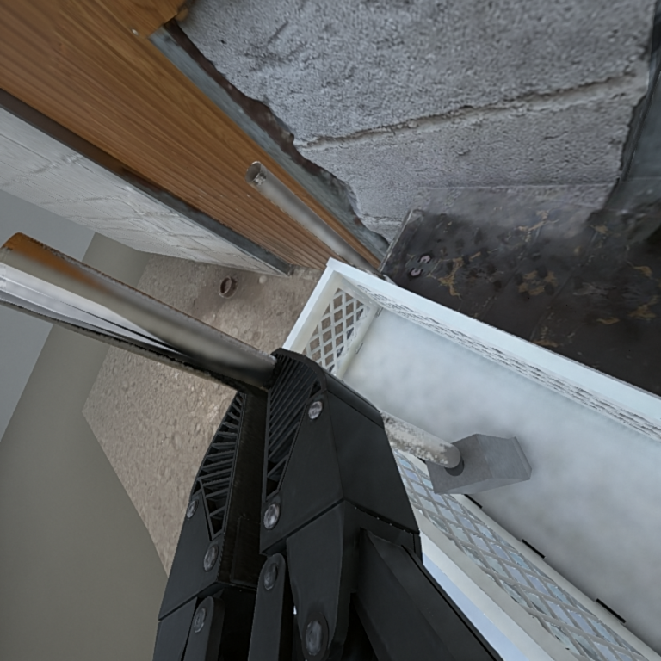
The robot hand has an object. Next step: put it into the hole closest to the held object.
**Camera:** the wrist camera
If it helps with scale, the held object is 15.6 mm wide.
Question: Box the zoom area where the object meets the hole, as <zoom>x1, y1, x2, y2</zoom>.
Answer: <zoom>370, 400, 480, 510</zoom>
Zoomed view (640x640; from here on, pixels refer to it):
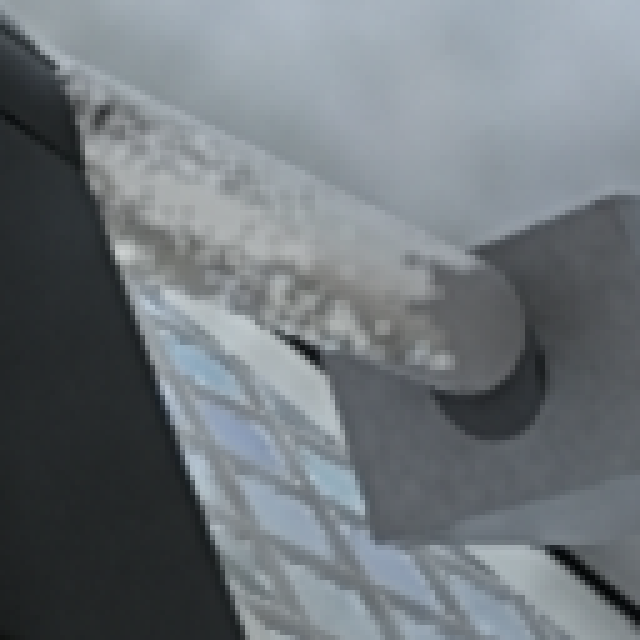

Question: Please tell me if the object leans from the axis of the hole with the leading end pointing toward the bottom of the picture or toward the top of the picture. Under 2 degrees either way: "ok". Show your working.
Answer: Leading end at [458, 322]
50 mm back along its center line: [257, 236]
If it were straight, that would be at [168, 293]
The difference has a component of 63.0 px toward the top of the picture
At about 10.4 px/mm, that's 63.0 / 10.4 = 6.1 mm
Its tail end leans asin(6.1 / 50) = 7° that way, so its leading end points toward the bottom of the picture
So: Down

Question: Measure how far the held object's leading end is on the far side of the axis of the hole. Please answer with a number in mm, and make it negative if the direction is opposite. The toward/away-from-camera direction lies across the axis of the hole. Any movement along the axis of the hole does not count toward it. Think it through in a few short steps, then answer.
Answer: Leading end at [458, 322], hole at [483, 366]
Gap along the axis ≈ 10.6 mm
Pushed straight in, it lands at [510, 327]
Its miss has a component of 29.5 px nearer to the camera
Scale that way ≈ 7.42 px/mm
Offset = 29.5 / 7.42 = 4.0 mm
So: -4.0

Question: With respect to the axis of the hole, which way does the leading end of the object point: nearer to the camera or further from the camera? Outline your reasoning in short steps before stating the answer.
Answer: If it were straight, the object would be seen about 34° from end-on
It's seen about 23° from end-on
Its tail end leans 34 - 23 = 11° nearer to the camera, so its leading end points further from the camera
So: Further

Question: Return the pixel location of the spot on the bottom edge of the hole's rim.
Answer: [488, 441]

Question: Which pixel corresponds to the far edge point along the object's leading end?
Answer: [394, 315]

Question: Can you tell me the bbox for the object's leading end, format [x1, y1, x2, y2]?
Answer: [394, 254, 525, 393]

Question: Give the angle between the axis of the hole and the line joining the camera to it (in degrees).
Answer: 34
